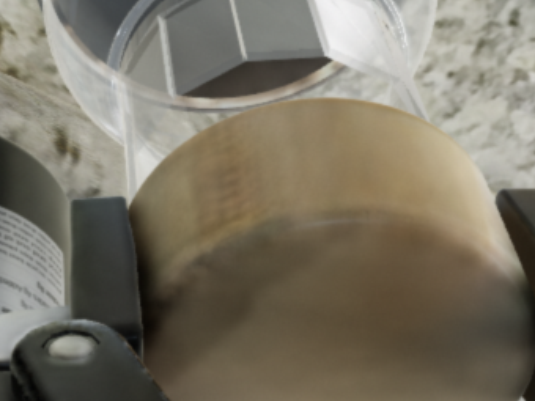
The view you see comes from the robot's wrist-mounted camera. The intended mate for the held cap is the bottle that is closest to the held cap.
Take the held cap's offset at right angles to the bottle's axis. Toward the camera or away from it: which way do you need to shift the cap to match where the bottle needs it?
Toward

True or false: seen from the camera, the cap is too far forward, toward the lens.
False

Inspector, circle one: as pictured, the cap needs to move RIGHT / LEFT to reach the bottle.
Left

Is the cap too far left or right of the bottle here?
right
